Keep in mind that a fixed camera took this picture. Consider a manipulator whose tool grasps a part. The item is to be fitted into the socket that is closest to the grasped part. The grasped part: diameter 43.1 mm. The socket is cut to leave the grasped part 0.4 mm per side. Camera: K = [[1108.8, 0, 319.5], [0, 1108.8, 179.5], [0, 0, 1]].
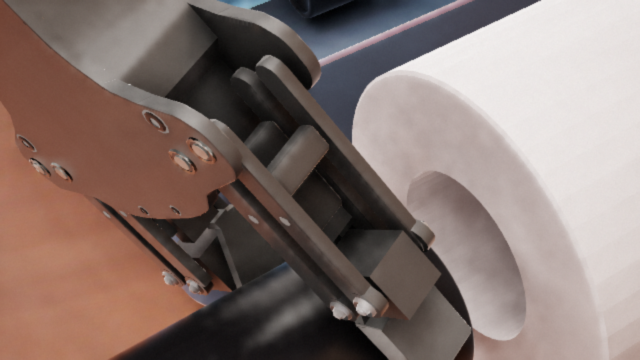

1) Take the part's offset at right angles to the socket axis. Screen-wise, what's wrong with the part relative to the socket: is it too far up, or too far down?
It's too far down on the screen.

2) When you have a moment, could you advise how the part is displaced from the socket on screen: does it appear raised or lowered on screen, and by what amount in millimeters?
Lowered, 2.9 mm

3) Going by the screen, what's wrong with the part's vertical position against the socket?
It's low

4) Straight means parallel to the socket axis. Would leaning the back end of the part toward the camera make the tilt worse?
Yes

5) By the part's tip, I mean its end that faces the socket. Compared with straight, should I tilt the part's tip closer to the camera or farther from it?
Closer to the camera.

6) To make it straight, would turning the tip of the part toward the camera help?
Yes
